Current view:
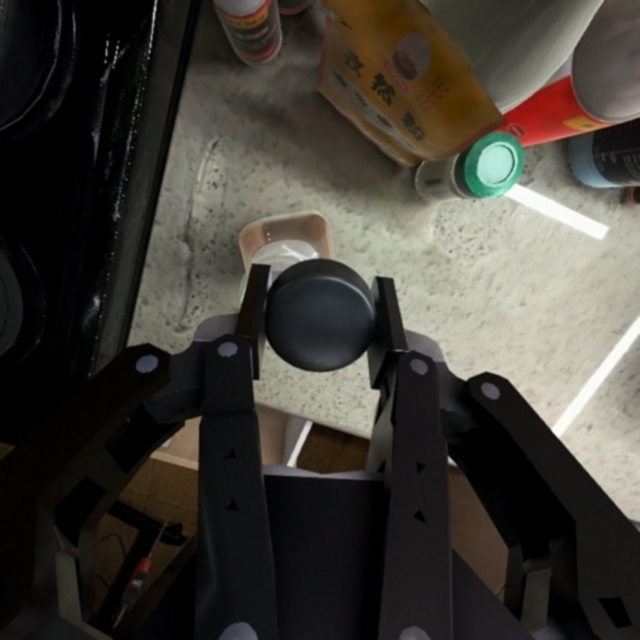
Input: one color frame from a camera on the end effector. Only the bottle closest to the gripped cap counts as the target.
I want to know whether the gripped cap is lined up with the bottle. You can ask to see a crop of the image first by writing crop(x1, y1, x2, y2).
crop(200, 180, 480, 460)
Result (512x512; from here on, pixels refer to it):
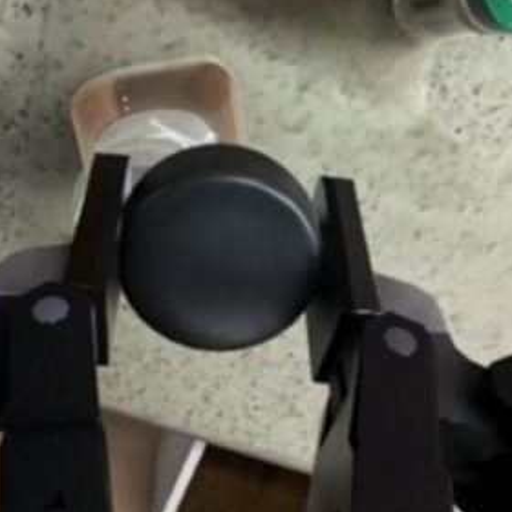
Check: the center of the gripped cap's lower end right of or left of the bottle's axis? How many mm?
16.6 mm right
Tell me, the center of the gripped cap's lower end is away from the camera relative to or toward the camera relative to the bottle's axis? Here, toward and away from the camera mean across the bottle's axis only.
Toward
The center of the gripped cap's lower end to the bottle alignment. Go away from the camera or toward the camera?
Away
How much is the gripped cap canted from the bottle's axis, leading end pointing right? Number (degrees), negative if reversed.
-0.5
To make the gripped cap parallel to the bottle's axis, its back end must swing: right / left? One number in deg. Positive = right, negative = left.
-0.5
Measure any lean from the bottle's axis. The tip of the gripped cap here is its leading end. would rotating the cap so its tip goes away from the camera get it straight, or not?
yes
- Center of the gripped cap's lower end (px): (218, 235)
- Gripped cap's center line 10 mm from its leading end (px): (219, 256)
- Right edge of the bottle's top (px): (208, 239)
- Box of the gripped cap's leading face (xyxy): [121, 141, 312, 316]
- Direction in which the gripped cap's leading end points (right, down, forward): [-0.03, -0.43, 0.90]
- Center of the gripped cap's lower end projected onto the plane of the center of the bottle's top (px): (216, 215)
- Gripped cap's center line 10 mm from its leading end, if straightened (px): (219, 251)
